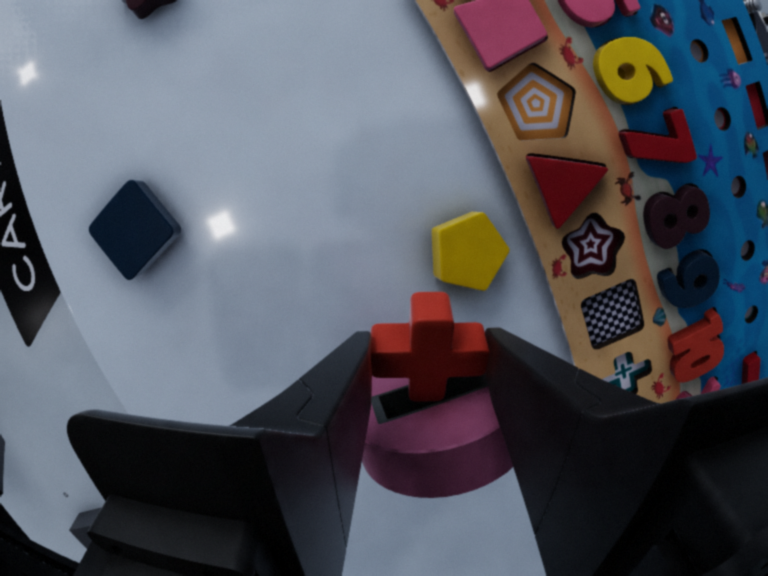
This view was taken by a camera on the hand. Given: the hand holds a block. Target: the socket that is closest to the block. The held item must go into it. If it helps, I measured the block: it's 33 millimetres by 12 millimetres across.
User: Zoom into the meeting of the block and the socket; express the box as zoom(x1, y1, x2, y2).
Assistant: zoom(320, 230, 570, 480)
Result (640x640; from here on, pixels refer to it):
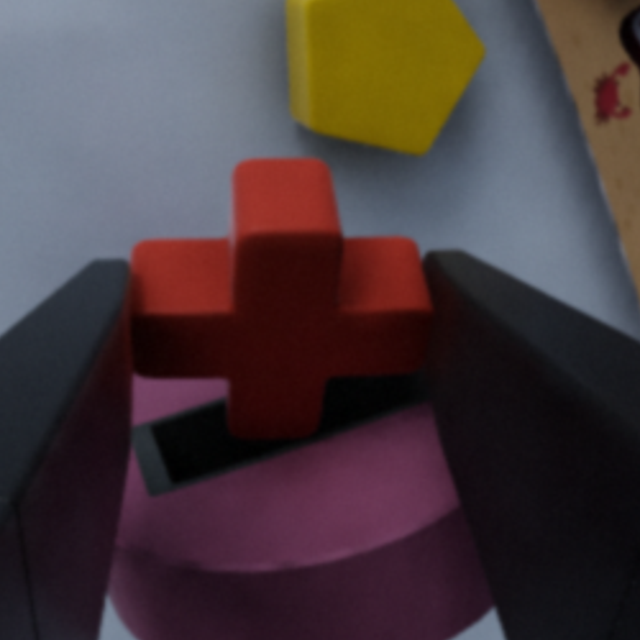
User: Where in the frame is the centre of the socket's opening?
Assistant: [296, 408]
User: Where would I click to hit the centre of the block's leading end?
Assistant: [269, 402]
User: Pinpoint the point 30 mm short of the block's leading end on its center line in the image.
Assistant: [285, 213]
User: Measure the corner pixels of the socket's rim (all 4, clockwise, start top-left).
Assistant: [149, 426], [401, 340], [449, 386], [172, 485]
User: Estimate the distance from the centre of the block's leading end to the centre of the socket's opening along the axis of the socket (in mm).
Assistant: 4 mm
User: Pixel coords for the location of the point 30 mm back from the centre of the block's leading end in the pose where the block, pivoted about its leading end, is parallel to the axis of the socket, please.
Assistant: [213, 174]
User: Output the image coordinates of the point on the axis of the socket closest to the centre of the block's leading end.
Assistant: [290, 383]
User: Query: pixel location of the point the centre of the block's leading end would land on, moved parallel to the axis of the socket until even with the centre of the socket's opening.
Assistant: [276, 428]
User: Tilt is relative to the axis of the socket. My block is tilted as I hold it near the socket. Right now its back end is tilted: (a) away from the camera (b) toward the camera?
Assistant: b
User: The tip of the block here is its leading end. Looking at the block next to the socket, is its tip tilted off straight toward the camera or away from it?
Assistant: Its tip is tilted off away from the camera.
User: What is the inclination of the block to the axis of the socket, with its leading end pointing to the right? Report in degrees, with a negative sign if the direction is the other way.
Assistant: -12
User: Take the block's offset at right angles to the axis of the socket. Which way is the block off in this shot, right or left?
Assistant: It's off to the left.
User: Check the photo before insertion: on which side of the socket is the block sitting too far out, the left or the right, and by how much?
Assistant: The left, 3 mm
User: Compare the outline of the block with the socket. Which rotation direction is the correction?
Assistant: Counterclockwise
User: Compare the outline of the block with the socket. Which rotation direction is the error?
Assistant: Clockwise
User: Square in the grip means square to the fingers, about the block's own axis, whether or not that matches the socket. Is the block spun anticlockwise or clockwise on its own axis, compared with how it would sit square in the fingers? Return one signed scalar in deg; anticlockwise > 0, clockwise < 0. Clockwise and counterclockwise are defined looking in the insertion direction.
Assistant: -1
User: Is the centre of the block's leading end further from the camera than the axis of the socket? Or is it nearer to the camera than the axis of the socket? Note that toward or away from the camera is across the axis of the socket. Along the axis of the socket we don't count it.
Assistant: Nearer
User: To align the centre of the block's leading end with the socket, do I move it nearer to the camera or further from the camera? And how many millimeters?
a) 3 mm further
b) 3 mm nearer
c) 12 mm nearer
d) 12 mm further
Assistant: a
